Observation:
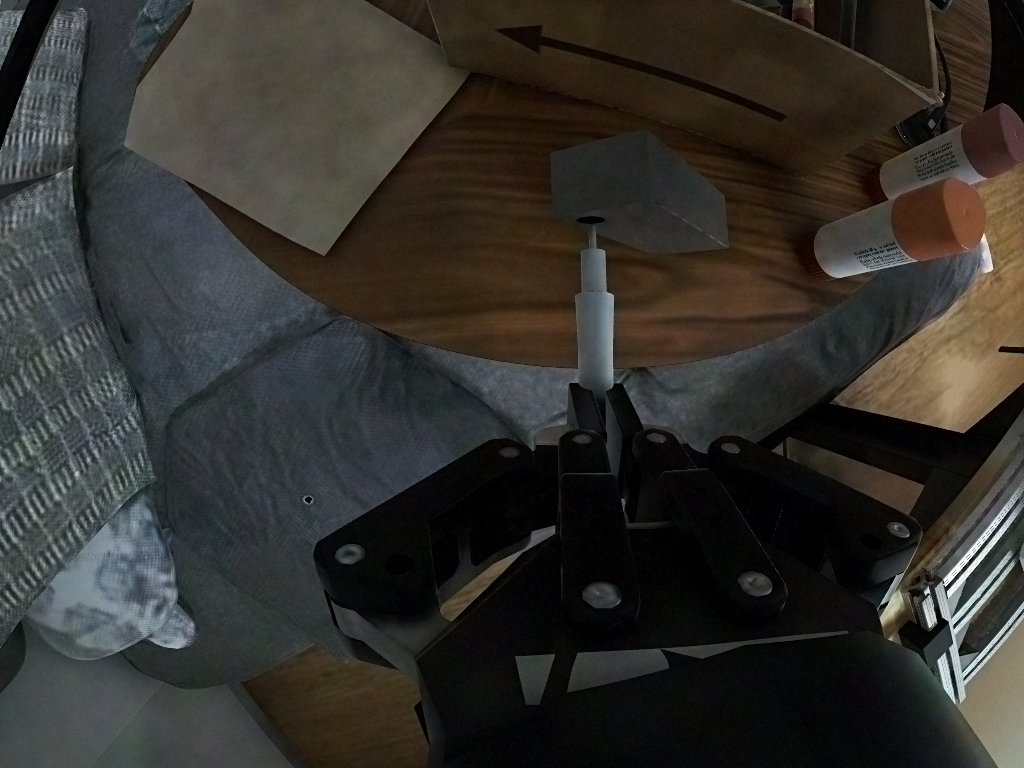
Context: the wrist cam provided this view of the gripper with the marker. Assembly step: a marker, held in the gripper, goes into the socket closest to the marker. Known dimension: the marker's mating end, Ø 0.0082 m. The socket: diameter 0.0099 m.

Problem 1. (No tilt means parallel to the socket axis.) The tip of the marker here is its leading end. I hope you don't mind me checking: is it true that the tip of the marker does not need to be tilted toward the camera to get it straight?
No

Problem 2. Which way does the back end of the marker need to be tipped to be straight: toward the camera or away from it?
The back end needs to be tipped away from the camera.

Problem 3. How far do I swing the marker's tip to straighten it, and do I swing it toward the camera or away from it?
5.8°, toward the camera
